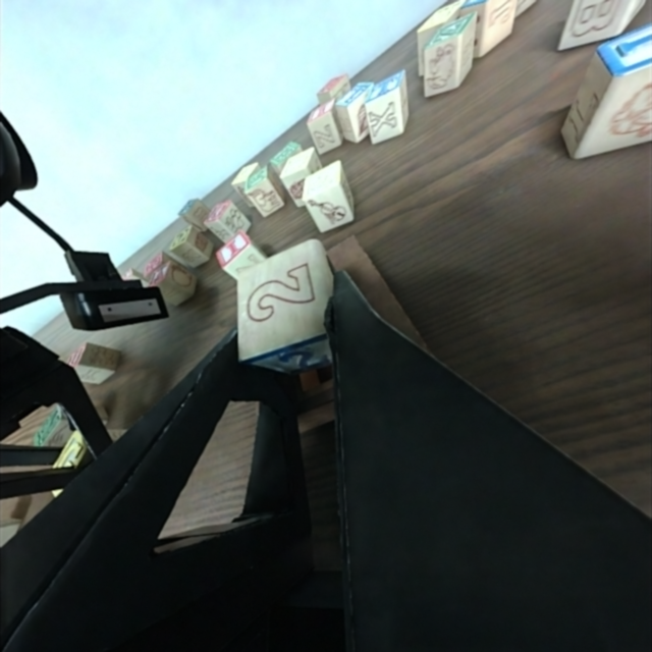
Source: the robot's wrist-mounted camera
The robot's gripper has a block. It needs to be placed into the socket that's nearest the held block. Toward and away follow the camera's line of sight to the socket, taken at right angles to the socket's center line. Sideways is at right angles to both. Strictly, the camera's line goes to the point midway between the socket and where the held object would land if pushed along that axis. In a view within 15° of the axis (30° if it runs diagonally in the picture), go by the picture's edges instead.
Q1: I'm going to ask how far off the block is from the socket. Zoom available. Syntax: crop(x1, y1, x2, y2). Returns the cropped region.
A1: crop(240, 240, 450, 450)
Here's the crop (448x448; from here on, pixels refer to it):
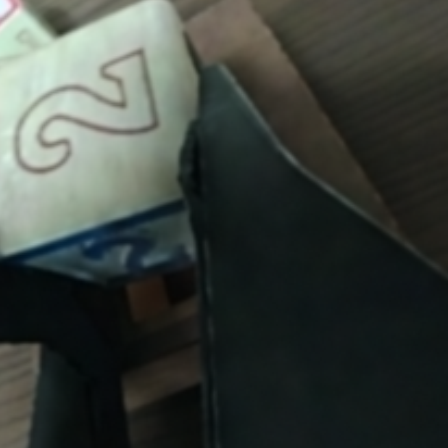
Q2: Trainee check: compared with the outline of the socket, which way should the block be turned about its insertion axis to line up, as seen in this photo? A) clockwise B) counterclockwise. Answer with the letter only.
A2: B
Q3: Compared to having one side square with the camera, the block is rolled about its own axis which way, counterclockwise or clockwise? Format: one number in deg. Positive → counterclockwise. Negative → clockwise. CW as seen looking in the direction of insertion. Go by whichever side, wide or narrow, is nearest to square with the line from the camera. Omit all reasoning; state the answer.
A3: -34
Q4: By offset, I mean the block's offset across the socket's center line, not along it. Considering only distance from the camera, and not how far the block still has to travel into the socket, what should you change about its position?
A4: Move it closer to the camera
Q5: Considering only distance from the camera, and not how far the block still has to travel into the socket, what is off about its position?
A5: It is too far from the camera
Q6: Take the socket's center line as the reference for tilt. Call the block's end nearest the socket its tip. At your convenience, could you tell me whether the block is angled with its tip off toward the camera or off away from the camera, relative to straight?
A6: Away
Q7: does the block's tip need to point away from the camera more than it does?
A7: no
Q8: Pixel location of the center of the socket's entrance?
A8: (185, 210)
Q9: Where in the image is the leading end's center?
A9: (165, 193)
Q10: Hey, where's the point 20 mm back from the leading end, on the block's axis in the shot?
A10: (116, 150)
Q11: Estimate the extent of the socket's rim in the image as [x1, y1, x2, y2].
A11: [104, 112, 297, 323]
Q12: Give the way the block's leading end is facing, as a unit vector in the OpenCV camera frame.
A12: [0.33, 0.34, 0.88]
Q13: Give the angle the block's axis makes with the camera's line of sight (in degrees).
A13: 29
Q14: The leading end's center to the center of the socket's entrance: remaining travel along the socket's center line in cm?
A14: 0.31 cm
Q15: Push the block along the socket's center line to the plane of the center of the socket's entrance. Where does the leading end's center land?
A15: (172, 199)
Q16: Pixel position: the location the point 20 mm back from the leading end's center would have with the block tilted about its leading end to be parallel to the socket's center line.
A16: (105, 140)
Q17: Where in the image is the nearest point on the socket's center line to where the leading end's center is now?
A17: (178, 204)
